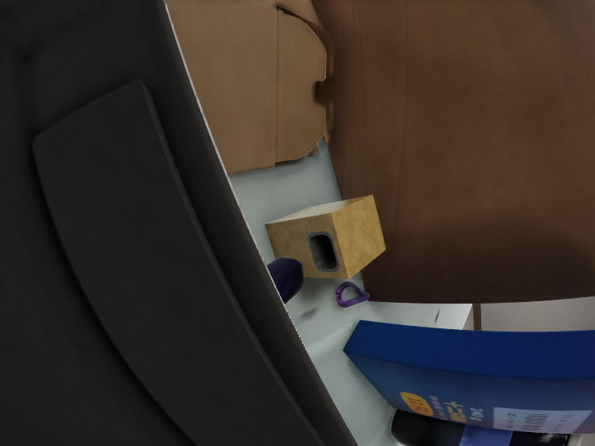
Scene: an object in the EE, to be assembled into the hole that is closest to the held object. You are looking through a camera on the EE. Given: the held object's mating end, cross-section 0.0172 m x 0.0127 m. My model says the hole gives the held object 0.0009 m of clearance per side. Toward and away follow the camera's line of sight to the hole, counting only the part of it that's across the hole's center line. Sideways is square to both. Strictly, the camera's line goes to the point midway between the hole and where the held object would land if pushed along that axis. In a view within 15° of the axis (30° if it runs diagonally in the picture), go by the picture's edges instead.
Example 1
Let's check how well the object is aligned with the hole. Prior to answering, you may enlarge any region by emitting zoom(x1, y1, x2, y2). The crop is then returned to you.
zoom(230, 200, 350, 320)
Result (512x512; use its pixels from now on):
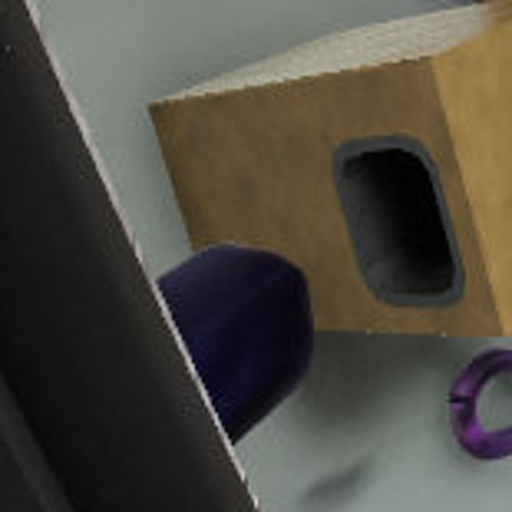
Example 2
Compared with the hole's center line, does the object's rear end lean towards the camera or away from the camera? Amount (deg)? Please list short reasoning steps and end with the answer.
If it were straight, the object would be seen about 52° from end-on
It's seen about 49° from end-on
Its rear end leans 52 - 49 = 3° towards the camera, so its leading end points away from the camera
Final answer: Towards, 3°
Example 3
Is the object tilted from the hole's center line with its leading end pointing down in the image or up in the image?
Up
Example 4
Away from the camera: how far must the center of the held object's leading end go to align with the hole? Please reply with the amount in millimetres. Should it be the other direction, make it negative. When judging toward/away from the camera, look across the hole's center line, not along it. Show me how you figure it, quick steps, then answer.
Leading end at (276, 295), hole at (397, 224)
Gap along the axis ≈ 21.7 mm
Pushed straight in, it lands at (399, 225)
Its miss has a component of 1.1 px towards the camera
Scale that way ≈ 5.74 px/mm
Offset = 1.1 / 5.74 = 0.2 mm
Final answer: 0.2
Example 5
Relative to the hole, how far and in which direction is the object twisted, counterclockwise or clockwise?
It's twisted 15° clockwise.
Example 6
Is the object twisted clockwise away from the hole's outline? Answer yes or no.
Yes
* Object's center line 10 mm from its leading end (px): (221, 341)
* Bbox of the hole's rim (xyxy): [341, 148, 454, 295]
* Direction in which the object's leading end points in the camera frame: [0.57, -0.36, 0.74]
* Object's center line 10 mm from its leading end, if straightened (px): (210, 333)
